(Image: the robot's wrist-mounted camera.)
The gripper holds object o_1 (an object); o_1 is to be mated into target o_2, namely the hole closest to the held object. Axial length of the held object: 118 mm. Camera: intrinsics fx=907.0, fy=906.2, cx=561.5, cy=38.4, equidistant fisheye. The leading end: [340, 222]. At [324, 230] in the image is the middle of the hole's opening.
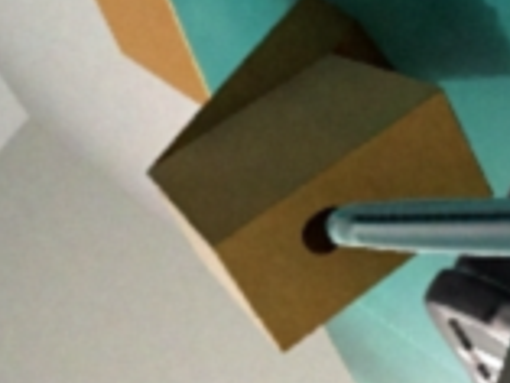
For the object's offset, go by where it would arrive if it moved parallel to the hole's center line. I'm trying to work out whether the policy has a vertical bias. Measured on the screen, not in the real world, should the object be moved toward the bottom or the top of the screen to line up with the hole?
Bottom
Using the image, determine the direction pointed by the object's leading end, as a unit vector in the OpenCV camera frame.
[-0.69, 0.15, 0.71]
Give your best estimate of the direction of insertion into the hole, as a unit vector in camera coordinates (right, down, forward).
[-0.61, -0.10, 0.79]
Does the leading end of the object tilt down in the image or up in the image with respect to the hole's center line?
down
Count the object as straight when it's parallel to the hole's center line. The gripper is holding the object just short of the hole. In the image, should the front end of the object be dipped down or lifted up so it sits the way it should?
up
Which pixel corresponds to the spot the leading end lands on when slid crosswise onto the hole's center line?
[350, 248]
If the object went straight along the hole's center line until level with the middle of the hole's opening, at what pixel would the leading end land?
[315, 205]
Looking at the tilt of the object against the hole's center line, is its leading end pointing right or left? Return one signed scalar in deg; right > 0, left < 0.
-8
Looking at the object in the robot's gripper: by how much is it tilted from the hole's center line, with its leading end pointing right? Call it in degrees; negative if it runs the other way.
-8
